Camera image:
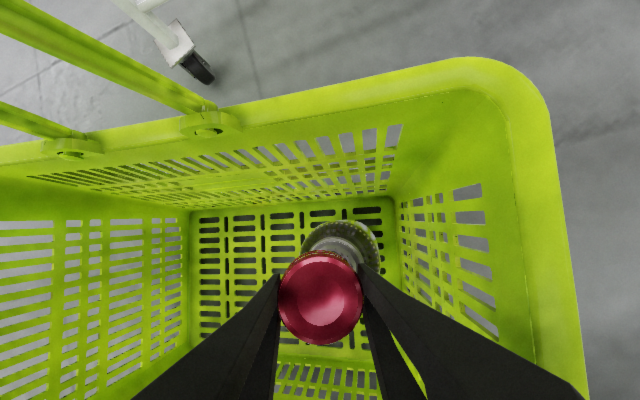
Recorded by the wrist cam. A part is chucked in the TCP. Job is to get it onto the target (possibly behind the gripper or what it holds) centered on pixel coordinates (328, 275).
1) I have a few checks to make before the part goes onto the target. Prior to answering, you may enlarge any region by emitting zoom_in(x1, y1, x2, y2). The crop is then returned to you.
zoom_in(270, 240, 390, 360)
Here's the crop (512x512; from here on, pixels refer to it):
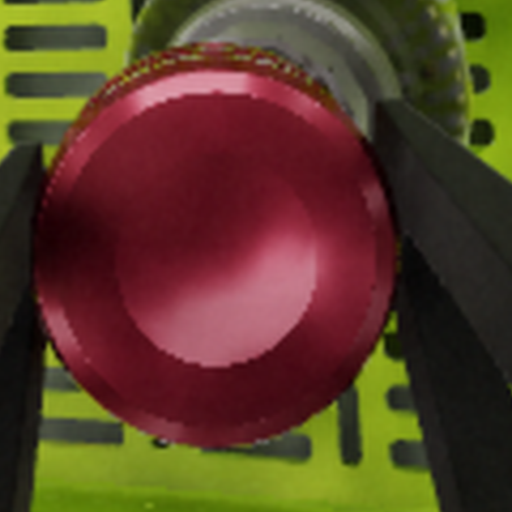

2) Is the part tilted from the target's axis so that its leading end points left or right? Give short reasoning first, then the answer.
Leading end at (210, 205)
20 mm back along its center line: (217, 258)
If it were straight, that would be at (166, 267)
The difference has a component of 49.9 px right
At about 9.8 px/mm, that's 49.9 / 9.8 = 5.1 mm
Its tail end leans asin(5.1 / 20) = 15° that way, so its leading end points left
Answer: left

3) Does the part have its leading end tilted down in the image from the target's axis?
yes
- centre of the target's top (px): (247, 151)
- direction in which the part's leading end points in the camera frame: [-0.04, 0.12, 0.99]
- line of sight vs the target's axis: 18 degrees
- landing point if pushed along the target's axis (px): (246, 154)
